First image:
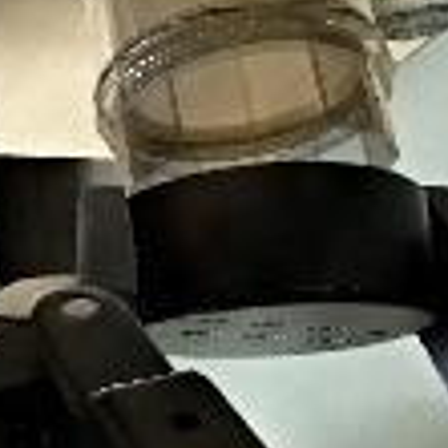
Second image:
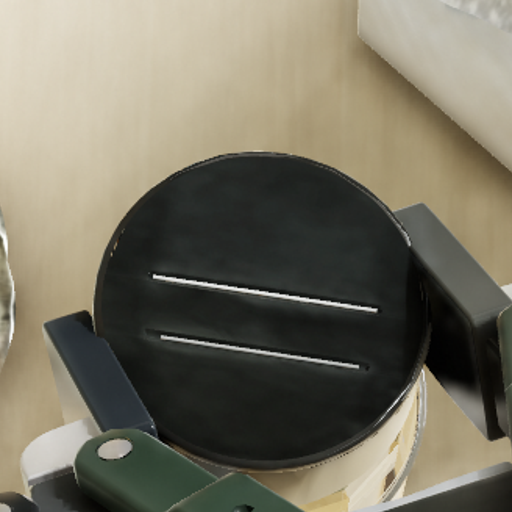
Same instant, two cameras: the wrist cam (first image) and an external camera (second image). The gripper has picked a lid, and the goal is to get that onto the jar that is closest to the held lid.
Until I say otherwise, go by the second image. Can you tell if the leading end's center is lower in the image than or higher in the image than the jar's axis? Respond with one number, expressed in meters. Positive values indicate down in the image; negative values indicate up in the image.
-0.0033
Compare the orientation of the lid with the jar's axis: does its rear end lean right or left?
Right
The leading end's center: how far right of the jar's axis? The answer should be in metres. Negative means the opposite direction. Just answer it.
-0.0022
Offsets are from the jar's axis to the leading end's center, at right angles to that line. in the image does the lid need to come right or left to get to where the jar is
right
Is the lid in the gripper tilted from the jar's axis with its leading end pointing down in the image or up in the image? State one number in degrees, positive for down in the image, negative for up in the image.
6
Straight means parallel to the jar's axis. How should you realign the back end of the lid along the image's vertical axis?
Tilt it down
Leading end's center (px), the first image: (269, 211)
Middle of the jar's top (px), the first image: (263, 183)
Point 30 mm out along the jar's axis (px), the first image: (299, 370)
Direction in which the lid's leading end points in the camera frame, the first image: [-0.02, -0.97, 0.24]
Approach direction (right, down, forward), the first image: [-0.13, -0.94, 0.31]
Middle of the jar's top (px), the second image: (269, 378)
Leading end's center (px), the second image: (254, 351)
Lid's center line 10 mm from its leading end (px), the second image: (259, 329)
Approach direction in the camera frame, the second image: [0.02, 0.27, 0.96]
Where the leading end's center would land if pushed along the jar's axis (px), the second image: (255, 357)
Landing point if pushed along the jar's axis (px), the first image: (265, 191)
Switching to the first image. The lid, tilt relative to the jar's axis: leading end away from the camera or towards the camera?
Towards
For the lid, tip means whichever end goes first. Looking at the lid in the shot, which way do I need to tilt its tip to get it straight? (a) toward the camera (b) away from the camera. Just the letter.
b
